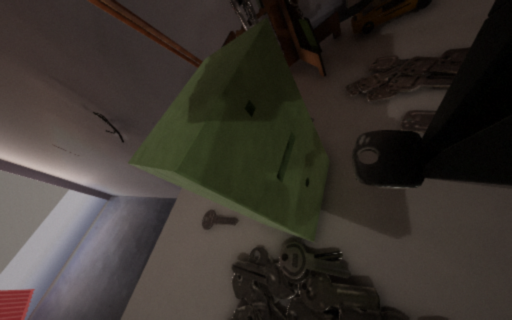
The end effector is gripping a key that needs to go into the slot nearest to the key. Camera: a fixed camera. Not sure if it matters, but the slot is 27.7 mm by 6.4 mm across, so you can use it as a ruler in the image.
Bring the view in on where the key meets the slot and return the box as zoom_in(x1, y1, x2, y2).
zoom_in(230, 10, 500, 280)
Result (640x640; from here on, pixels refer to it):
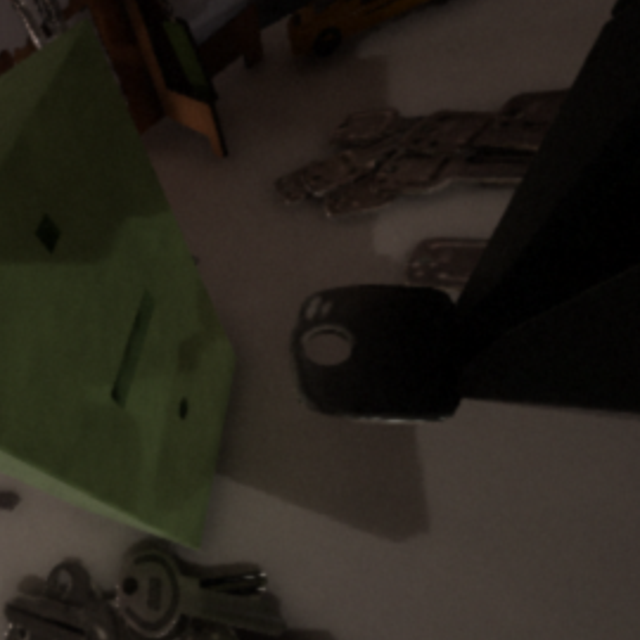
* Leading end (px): [288, 347]
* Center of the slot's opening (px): [135, 345]
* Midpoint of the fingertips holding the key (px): [513, 364]
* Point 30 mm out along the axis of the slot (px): [296, 348]
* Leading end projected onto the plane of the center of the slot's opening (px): [142, 345]
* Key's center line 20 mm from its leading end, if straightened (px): [452, 350]
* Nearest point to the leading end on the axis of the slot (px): [285, 347]

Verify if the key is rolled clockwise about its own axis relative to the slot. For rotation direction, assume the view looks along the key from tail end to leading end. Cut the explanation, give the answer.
No

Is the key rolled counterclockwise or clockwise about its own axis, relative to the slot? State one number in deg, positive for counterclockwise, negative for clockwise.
9

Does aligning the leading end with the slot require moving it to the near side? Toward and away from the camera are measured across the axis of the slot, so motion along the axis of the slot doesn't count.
Yes

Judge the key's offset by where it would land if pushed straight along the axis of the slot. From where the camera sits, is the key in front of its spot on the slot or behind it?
behind

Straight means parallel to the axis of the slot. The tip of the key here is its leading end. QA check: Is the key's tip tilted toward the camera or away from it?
The tip is tilted 5° toward the camera.
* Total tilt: 6°
